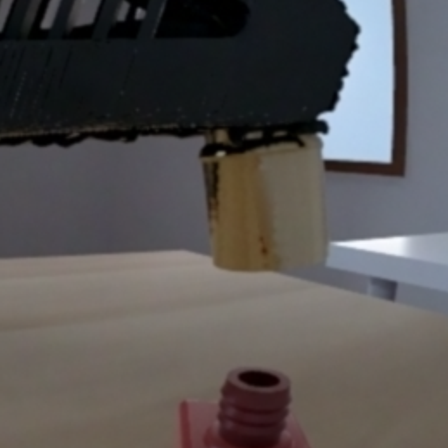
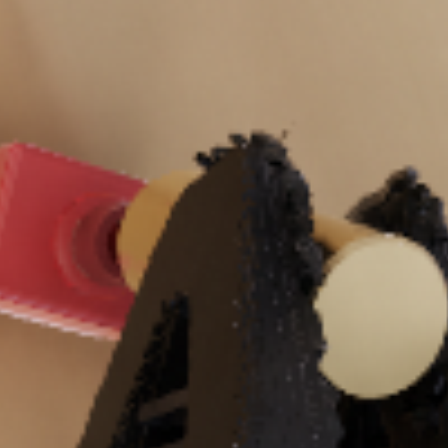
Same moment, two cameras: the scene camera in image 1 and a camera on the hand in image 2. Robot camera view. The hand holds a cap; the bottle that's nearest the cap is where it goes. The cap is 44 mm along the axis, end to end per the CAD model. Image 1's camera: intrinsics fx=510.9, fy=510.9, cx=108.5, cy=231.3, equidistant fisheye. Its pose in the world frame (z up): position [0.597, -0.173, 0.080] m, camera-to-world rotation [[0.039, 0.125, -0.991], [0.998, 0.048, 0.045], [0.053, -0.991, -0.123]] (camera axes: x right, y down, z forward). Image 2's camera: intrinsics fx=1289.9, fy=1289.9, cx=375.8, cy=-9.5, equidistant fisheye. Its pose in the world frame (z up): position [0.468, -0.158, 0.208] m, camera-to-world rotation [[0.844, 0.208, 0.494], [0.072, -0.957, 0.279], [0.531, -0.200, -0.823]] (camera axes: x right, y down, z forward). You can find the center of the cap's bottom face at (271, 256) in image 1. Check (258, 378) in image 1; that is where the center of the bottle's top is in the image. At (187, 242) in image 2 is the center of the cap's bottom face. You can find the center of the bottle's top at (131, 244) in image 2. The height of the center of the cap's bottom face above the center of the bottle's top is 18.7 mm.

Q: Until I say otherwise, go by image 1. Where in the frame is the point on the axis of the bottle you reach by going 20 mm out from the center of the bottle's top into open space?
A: (274, 248)

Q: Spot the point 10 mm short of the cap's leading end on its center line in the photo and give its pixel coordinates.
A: (265, 187)

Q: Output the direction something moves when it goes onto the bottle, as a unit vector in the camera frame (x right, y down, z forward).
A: [-0.05, 0.99, 0.12]

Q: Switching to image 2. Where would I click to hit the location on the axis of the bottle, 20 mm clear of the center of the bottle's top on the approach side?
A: (193, 239)

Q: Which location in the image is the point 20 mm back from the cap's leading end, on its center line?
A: (262, 273)

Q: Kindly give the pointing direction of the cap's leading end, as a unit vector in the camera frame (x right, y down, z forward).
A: [-0.51, 0.01, 0.86]

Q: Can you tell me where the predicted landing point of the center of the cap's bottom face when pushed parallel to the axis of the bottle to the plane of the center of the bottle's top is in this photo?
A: (129, 246)

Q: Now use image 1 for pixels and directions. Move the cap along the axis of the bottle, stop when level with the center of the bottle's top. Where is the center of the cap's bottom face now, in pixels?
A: (256, 378)

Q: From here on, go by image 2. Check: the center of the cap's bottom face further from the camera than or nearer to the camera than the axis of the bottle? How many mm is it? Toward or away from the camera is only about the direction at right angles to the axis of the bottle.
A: 0.3 mm nearer

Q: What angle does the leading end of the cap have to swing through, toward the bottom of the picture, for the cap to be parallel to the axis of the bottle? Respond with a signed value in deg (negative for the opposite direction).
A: +11

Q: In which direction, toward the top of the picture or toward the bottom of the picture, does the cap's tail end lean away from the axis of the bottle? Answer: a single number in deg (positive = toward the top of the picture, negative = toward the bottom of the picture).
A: -11

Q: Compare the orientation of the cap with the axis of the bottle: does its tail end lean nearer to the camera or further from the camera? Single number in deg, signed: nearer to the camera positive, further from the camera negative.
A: +2

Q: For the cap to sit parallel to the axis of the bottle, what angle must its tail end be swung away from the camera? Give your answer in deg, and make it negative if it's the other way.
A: +2

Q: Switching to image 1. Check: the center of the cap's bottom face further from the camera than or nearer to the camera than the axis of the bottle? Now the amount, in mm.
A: 0.1 mm further
